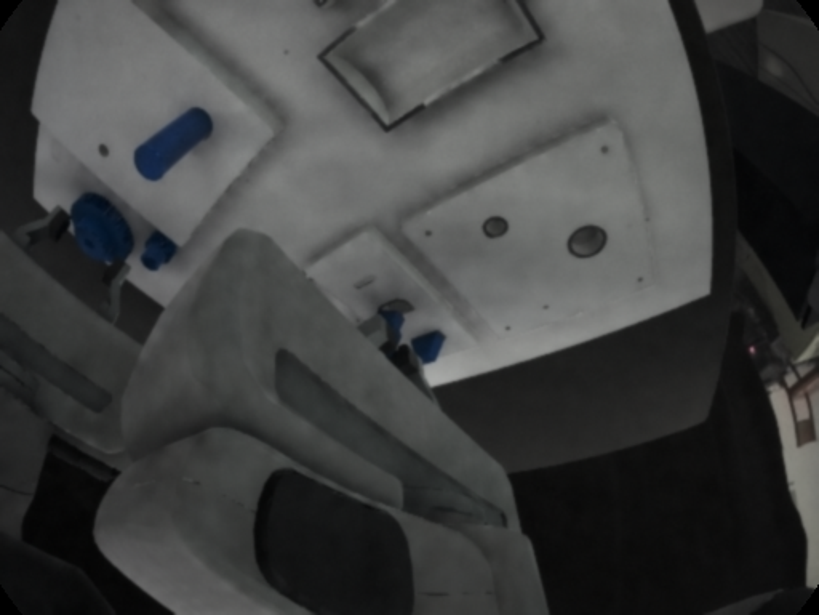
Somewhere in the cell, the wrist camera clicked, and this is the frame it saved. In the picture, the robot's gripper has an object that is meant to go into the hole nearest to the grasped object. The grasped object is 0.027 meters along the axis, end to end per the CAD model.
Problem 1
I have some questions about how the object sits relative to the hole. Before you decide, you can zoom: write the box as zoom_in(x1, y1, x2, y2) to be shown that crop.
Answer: zoom_in(320, 210, 480, 370)
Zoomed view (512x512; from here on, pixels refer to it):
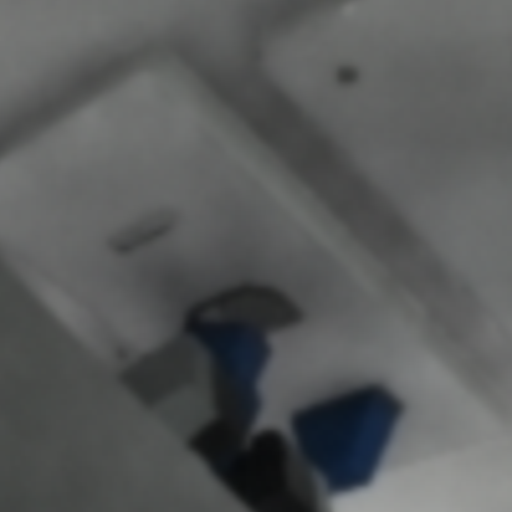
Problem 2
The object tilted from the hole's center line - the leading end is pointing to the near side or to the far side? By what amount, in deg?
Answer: 2° to the near side
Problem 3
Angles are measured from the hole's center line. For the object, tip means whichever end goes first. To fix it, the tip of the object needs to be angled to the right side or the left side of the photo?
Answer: It needs to be angled to the left side.
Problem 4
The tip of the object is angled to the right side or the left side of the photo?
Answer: It is angled to the right side.
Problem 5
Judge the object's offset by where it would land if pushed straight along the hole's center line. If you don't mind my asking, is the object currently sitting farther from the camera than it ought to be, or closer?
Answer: farther
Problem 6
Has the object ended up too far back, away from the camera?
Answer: Yes
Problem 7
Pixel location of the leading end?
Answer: [225, 334]
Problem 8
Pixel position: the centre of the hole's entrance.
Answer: [238, 317]
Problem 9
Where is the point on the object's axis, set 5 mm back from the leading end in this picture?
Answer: [215, 354]
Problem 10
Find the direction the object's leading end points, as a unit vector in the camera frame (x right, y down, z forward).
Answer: [0.33, -0.73, 0.60]
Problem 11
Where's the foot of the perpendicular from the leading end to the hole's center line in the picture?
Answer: [237, 328]
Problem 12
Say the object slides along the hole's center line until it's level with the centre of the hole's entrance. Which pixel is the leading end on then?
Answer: [226, 324]
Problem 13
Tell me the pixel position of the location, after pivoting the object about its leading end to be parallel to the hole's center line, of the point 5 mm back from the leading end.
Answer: [221, 355]
